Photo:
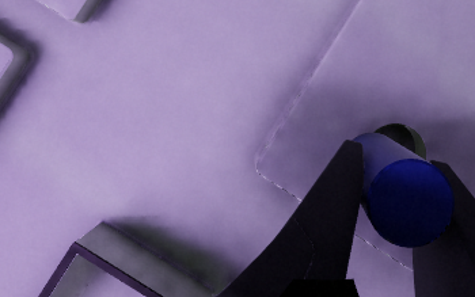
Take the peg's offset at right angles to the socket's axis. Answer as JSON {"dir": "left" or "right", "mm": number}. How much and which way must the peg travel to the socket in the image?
{"dir": "right", "mm": 7}

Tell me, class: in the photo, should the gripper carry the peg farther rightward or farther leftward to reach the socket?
It should carry it farther rightward.

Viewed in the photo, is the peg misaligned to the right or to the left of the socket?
Left

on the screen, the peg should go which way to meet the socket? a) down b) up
b
